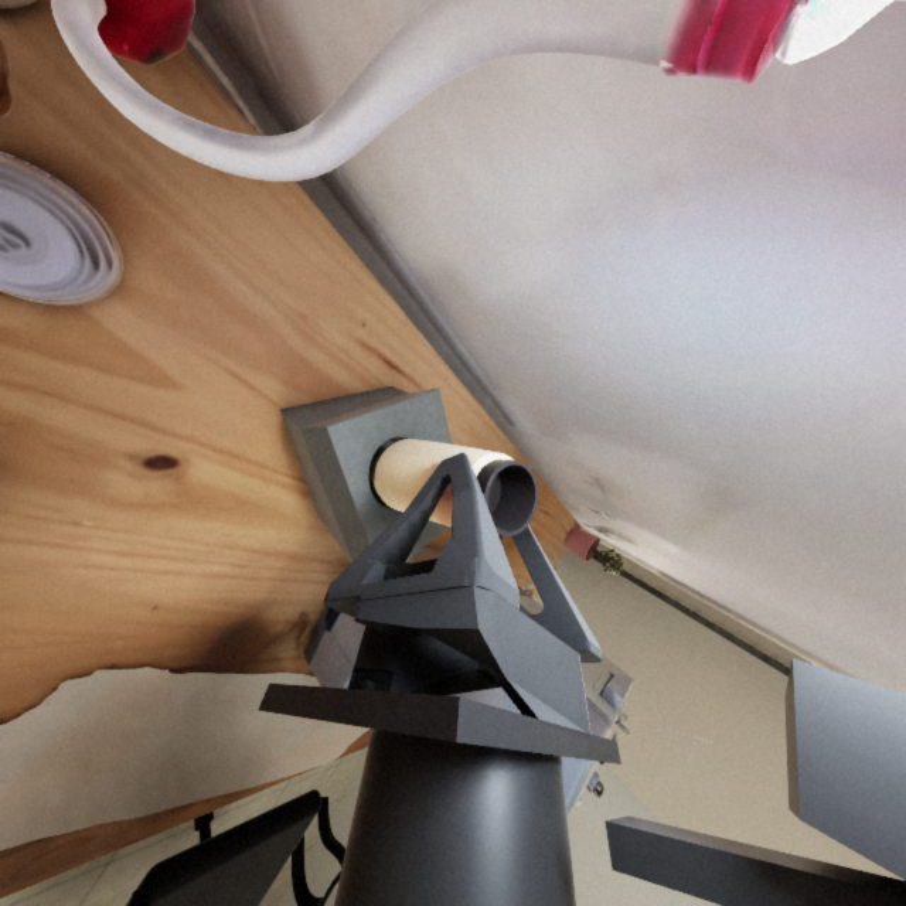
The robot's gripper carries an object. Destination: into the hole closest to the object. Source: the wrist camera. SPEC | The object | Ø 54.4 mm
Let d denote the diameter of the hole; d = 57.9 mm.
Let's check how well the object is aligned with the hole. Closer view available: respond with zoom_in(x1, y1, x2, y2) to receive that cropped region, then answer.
zoom_in(280, 300, 620, 640)
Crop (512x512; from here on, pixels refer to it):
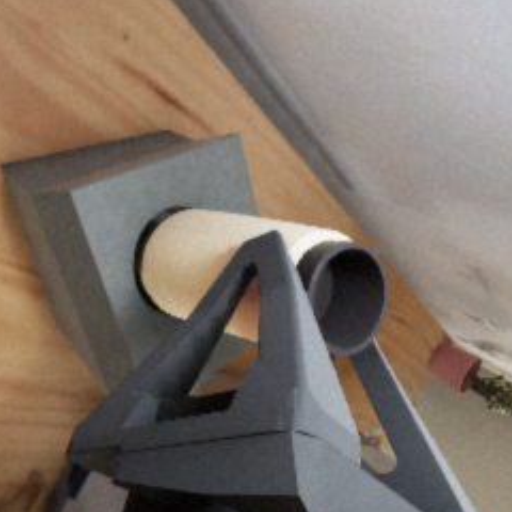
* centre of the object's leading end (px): (189, 262)
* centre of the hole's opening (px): (180, 261)
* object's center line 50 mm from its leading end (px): (241, 274)
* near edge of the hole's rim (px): (133, 255)
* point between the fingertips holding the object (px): (302, 274)
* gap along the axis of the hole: 0.0085 m
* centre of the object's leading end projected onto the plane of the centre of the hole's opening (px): (178, 261)
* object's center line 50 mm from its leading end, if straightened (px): (263, 271)
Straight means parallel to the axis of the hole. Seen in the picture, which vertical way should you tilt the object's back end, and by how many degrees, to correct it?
Up, 3°
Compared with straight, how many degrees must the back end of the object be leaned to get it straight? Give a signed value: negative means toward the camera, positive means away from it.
+14°
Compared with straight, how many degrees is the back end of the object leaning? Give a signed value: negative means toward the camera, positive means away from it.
-14°
